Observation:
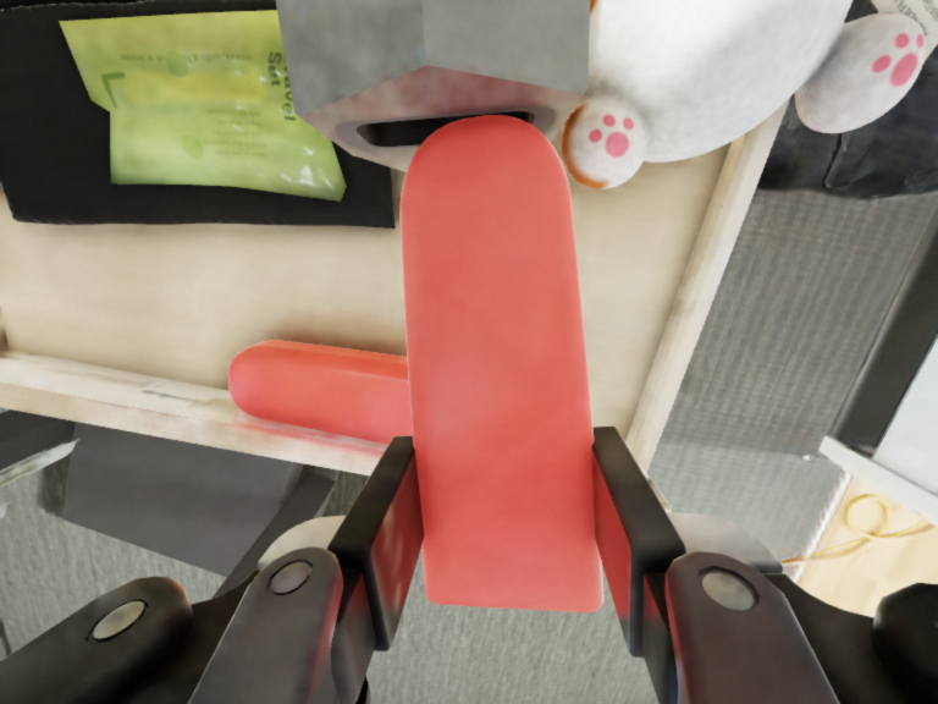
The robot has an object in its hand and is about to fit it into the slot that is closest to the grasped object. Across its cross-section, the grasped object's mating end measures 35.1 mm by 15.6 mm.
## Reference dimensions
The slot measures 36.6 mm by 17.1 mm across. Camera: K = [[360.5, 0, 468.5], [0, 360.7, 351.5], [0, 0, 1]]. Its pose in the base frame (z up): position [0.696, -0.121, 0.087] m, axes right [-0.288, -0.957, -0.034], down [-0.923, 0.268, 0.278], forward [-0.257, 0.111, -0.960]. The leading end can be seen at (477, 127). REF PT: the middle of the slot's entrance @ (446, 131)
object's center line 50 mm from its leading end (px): (495, 363)
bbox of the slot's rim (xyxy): [357, 111, 534, 146]
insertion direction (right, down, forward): [-0.06, -0.96, -0.28]
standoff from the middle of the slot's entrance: 0.0005 m
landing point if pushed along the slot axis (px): (477, 125)
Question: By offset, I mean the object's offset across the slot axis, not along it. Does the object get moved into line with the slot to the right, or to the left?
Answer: left
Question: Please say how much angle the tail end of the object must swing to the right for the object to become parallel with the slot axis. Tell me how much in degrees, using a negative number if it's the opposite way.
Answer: -1
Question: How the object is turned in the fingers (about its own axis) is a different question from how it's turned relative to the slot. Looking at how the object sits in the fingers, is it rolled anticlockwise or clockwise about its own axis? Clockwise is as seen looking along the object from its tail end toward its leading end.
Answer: anticlockwise
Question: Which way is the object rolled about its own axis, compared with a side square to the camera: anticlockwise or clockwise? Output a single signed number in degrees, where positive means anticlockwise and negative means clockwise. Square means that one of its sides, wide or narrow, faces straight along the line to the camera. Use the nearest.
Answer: +5
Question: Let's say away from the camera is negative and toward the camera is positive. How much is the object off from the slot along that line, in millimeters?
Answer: +2.6 mm
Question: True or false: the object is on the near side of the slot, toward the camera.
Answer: True
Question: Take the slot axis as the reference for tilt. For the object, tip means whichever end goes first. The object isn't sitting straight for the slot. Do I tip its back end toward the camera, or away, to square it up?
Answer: Away
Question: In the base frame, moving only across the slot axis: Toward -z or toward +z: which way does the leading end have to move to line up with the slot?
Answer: -z
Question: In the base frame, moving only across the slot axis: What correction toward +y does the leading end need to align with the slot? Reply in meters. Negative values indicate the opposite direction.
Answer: +0.0066
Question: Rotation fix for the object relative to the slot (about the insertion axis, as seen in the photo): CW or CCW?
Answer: CW
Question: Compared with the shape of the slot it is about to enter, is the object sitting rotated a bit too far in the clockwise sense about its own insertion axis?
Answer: No
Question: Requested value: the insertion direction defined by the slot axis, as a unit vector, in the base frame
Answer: [0.97, -0.23, 0.00]
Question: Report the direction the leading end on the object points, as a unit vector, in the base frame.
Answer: [0.97, -0.20, -0.12]
